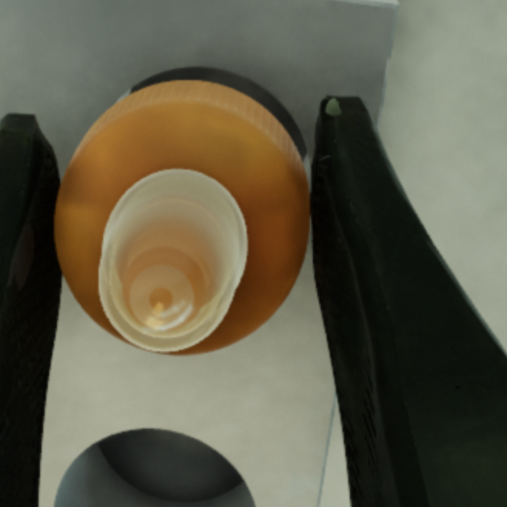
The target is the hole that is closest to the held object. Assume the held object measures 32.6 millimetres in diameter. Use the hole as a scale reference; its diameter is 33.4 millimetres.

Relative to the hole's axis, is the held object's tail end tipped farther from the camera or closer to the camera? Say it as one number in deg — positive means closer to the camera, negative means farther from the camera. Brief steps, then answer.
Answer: If it were straight, the held object would be seen about 21° from end-on
It's seen about 8° from end-on
Its tail end leans 21 - 8 = 13° closer to the camera, so its leading end points farther from the camera
=> 13

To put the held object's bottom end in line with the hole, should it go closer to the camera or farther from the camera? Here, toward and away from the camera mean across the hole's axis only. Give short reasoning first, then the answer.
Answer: Leading end at [187, 201], hole at [199, 174]
Gap along the axis ≈ 17.0 mm
Pushed straight in, it lands at [202, 162]
Its miss has a component of 12.4 px closer to the camera
Scale that way ≈ 6.32 px/mm
Offset = 12.4 / 6.32 = 2.0 mm
=> Farther

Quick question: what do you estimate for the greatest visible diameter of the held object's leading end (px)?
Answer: 244 px

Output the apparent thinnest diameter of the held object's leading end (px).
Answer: 240 px

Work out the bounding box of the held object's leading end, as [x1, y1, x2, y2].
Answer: [66, 80, 308, 323]

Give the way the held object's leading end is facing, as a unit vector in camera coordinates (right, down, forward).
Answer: [0.02, 0.04, 1.00]

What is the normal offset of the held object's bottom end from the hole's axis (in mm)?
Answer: 2.0 mm
